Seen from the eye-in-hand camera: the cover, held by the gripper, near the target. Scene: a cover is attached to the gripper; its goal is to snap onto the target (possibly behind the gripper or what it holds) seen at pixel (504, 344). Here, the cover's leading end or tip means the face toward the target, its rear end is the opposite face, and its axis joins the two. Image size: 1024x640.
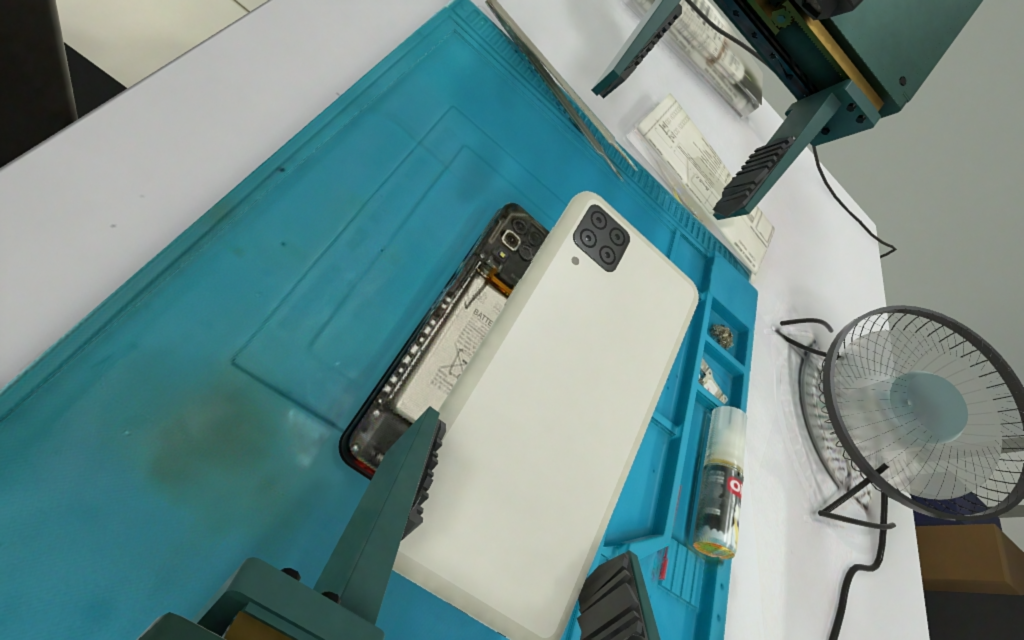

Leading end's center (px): [562, 390]
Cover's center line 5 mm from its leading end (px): [569, 389]
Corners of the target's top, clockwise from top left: [511, 195], [606, 280], [493, 552], [337, 449]
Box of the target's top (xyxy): [337, 195, 606, 552]
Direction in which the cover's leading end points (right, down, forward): [-0.45, 0.23, 0.86]
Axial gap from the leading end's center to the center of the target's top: 39 mm
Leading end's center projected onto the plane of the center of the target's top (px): [510, 411]
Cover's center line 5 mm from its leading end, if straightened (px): [570, 387]
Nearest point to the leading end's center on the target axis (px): [552, 315]

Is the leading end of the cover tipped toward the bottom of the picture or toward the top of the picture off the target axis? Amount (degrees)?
5° up

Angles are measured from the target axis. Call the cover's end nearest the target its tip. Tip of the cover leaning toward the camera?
No

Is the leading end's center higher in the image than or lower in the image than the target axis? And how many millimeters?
29 mm lower

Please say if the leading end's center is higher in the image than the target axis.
No

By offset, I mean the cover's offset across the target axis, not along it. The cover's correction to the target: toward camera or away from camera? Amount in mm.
Away from camera, 13 mm.
